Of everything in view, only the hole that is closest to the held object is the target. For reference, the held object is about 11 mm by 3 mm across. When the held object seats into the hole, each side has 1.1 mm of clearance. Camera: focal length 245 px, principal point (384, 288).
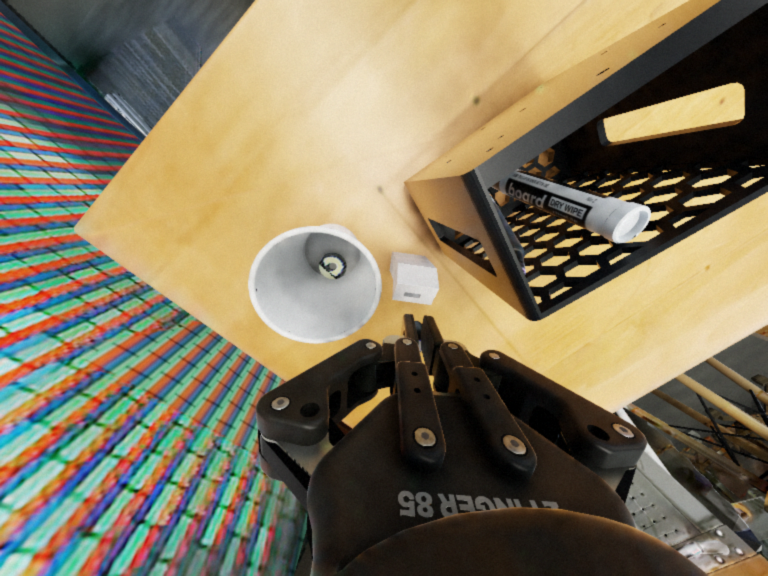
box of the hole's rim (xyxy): [403, 292, 421, 298]
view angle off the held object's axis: 62 degrees
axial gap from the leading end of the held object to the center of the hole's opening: 26.1 mm
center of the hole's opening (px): (412, 295)
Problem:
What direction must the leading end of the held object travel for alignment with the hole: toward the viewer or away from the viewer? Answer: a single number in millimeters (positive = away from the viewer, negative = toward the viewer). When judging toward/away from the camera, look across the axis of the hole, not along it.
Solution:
+1.9
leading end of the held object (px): (415, 321)
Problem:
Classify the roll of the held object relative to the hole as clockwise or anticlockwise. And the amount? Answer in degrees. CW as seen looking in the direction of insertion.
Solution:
Unclear from this view: somewhere between 10 degrees clockwise and 18 degrees anticlockwise. A closer look or another angle would help.
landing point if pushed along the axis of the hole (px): (414, 293)
